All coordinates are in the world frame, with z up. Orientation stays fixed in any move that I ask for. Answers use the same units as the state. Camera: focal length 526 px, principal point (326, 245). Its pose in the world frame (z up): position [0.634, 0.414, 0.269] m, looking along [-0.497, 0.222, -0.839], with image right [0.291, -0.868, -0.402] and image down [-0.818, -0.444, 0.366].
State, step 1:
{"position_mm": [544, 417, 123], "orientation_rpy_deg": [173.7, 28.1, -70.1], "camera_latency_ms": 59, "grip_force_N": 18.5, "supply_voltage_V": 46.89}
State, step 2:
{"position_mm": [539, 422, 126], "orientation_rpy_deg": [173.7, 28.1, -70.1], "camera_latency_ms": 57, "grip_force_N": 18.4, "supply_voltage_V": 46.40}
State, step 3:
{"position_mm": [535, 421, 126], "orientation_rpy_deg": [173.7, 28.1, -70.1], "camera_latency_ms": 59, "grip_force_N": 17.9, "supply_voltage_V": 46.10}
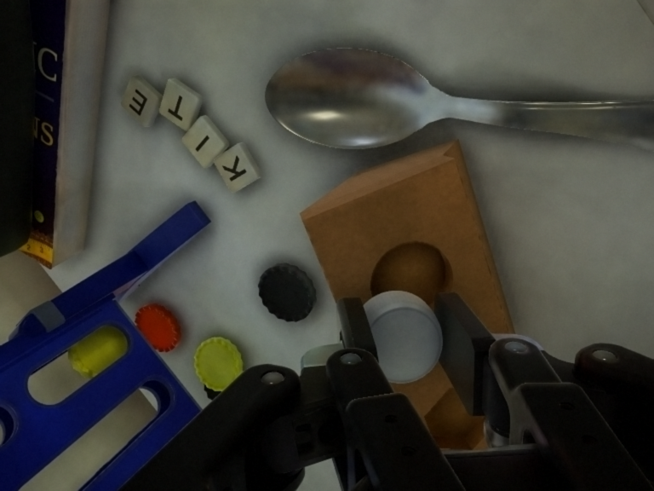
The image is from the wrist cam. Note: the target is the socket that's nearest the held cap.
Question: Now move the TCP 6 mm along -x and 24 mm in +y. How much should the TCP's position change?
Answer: [-6, 24, 0]
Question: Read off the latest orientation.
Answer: [173.7, 28.1, -70.1]
